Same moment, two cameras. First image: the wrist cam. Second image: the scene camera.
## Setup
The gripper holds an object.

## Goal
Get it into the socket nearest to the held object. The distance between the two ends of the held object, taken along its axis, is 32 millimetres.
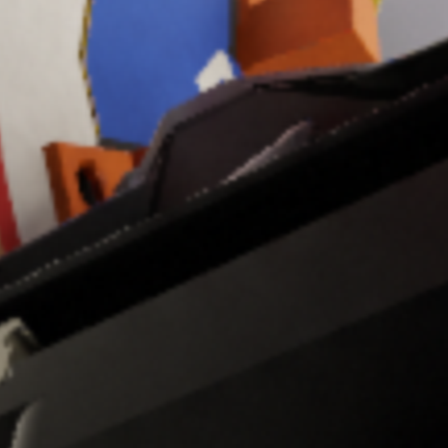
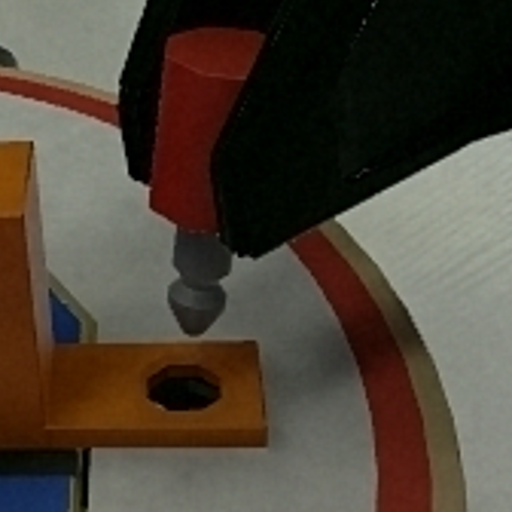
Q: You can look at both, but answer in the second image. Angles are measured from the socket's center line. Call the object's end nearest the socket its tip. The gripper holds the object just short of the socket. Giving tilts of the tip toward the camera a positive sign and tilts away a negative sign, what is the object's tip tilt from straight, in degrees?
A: +3°
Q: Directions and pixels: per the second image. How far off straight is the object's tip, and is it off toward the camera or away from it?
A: 3°, toward the camera
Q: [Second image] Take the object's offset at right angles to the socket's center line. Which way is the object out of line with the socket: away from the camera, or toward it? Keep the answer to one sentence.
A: It is out of line away from the camera.
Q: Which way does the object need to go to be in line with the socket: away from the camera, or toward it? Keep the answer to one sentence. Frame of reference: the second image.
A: It needs to go toward the camera.
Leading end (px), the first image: [117, 194]
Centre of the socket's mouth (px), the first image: [94, 187]
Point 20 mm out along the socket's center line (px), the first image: [202, 148]
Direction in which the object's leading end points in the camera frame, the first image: [-0.78, 0.28, 0.56]
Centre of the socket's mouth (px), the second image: [183, 381]
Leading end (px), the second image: [192, 331]
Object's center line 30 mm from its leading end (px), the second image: [229, 66]
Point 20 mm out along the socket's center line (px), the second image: [176, 219]
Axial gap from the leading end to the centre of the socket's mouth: 4 mm
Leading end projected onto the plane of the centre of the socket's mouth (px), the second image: [193, 365]
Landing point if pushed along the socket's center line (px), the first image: [93, 202]
